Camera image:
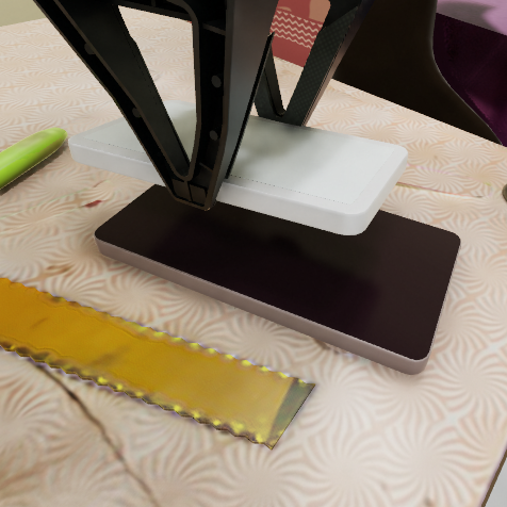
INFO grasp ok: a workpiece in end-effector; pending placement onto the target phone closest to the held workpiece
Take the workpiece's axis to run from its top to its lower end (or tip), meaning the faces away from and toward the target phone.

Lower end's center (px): (244, 163)
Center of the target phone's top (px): (284, 235)
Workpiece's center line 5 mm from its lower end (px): (243, 150)
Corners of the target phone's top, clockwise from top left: (84, 236), (194, 150), (465, 234), (427, 368)
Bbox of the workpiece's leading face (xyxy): [64, 114, 409, 241]
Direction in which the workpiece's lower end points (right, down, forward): [-0.06, 0.84, 0.54]
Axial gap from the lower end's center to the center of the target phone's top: 34 mm
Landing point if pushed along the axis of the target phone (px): (249, 231)
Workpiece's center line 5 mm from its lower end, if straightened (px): (243, 151)
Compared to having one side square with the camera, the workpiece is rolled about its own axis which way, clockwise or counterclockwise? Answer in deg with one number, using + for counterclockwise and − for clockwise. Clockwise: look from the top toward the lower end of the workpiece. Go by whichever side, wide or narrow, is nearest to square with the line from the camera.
-33
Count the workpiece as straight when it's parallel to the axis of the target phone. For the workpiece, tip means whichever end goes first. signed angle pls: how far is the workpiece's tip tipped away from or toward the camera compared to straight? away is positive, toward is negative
-9°
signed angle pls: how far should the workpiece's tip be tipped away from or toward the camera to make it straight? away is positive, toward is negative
+9°
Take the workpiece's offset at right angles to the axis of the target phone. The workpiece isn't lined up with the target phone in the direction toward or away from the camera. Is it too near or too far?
Too far
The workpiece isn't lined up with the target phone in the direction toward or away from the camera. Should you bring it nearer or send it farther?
Nearer
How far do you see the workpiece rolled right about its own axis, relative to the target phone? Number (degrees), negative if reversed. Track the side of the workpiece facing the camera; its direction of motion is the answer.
-1
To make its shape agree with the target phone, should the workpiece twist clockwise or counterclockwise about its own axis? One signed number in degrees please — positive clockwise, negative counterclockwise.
-1
